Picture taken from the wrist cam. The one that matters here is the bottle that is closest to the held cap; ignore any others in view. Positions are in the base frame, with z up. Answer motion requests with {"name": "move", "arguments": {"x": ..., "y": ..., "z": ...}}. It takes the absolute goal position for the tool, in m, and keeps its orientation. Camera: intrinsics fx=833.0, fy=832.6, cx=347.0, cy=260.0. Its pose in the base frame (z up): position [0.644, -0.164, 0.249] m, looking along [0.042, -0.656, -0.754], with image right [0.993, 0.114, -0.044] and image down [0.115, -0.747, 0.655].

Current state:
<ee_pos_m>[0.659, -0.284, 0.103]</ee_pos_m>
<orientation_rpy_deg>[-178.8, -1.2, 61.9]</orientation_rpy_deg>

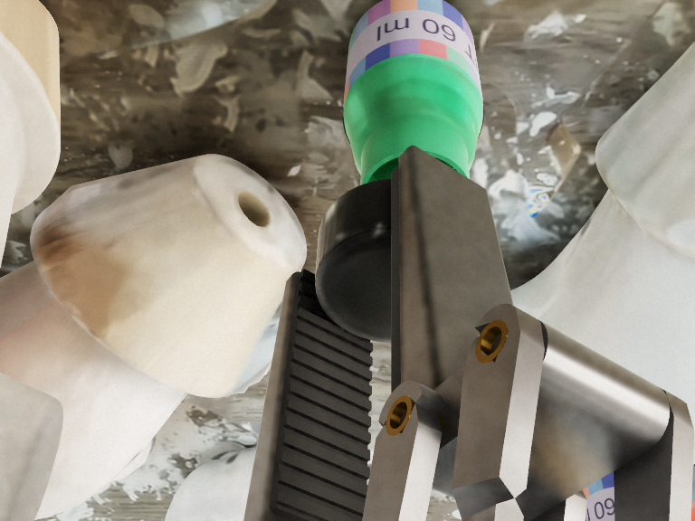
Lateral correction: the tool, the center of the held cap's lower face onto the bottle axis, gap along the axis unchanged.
{"name": "move", "arguments": {"x": 0.664, "y": -0.285, "z": 0.103}}
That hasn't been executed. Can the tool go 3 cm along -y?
{"name": "move", "arguments": {"x": 0.659, "y": -0.314, "z": 0.103}}
